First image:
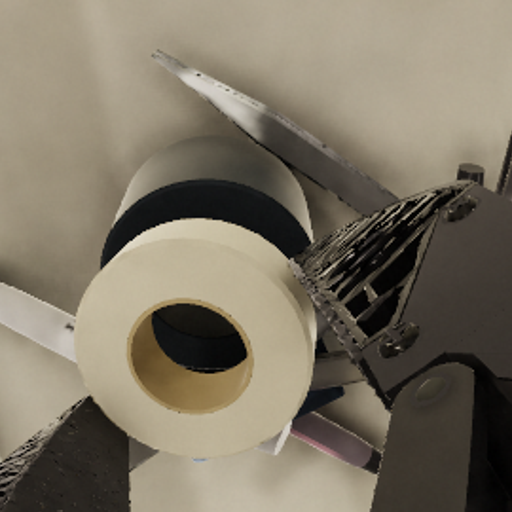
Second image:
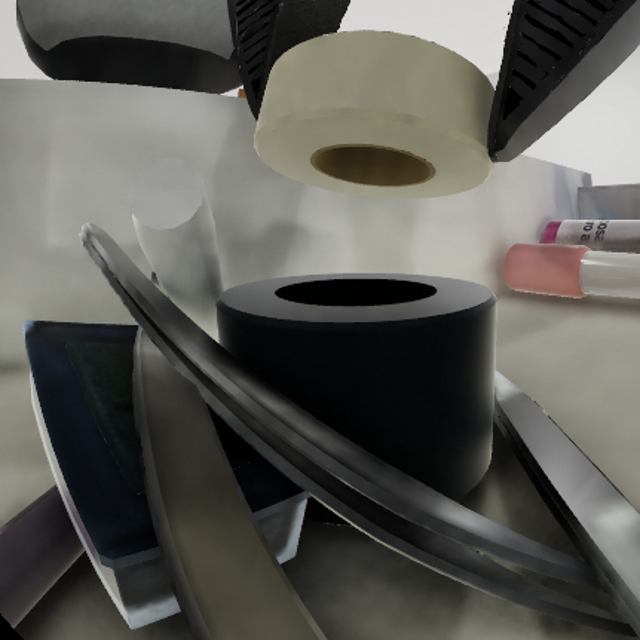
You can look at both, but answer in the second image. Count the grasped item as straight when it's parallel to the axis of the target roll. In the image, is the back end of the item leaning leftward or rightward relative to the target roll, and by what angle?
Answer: Rightward, 6°
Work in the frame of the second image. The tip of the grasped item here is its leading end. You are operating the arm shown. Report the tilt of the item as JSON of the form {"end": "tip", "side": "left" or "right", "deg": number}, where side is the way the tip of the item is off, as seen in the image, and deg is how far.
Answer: {"end": "tip", "side": "left", "deg": 6}
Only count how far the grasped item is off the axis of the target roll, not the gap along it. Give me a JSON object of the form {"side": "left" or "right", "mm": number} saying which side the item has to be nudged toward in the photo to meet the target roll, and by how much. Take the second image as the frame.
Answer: {"side": "left", "mm": 3.3}
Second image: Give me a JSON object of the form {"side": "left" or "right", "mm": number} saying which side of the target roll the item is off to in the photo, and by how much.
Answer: {"side": "right", "mm": 3.3}
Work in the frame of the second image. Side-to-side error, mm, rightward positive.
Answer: 3.3 mm
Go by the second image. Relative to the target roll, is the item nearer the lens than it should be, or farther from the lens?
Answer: Farther
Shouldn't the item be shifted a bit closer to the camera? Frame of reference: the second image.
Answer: Yes
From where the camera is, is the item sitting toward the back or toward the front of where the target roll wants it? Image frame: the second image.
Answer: back
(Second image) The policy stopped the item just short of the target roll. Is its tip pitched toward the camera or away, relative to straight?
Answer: Its tip is pitched toward the camera.
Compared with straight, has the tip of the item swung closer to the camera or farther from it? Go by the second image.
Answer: closer
